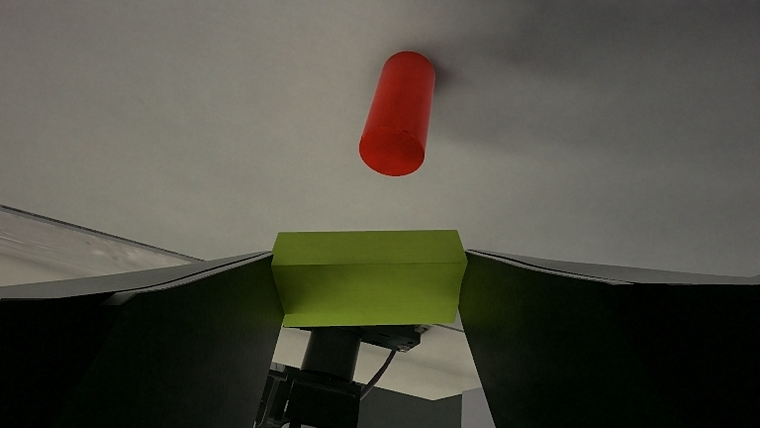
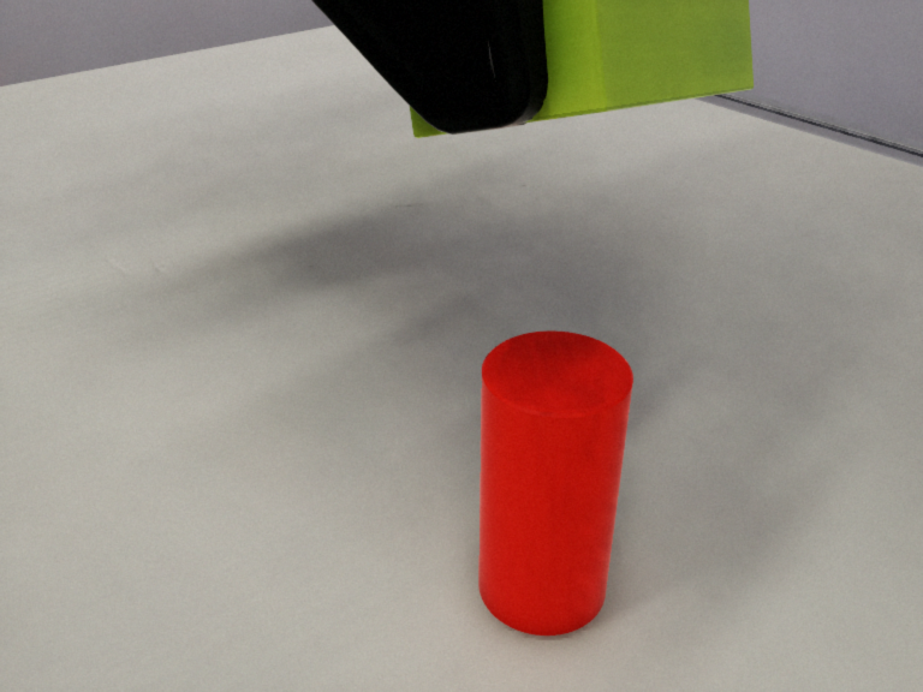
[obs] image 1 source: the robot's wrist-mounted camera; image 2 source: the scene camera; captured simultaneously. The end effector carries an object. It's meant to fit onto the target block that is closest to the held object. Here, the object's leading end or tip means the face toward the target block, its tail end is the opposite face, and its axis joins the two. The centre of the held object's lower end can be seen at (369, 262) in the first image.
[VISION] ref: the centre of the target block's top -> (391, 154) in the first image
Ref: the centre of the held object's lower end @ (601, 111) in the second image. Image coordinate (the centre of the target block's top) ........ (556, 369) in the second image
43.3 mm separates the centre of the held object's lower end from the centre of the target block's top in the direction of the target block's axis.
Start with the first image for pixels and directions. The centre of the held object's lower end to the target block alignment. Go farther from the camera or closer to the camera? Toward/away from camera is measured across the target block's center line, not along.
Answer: Closer

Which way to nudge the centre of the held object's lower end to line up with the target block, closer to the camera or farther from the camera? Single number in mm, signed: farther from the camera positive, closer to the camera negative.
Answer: -3.8

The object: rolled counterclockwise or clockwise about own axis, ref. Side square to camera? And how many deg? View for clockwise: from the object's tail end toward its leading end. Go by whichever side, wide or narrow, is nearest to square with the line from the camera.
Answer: Counterclockwise, 1°

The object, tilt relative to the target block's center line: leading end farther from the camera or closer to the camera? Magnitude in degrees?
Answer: Farther, 19°

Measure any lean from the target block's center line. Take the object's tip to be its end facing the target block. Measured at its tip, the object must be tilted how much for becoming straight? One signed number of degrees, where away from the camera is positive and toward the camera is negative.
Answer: -19°

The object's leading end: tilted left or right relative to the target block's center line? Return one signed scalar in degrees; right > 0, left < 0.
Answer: -9

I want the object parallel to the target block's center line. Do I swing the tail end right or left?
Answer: Left

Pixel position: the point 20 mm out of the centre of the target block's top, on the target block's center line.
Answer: (381, 195)

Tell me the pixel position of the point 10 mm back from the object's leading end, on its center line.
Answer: (369, 288)

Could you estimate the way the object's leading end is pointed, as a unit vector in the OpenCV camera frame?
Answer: [-0.03, -0.60, 0.80]

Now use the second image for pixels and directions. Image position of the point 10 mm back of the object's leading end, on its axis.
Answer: (593, 33)

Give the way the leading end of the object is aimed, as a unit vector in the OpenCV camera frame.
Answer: [0.14, 0.96, 0.24]

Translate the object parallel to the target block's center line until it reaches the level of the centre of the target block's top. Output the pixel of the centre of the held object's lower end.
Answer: (578, 376)

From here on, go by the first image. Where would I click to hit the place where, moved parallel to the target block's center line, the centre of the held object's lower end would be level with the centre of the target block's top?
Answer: (391, 161)
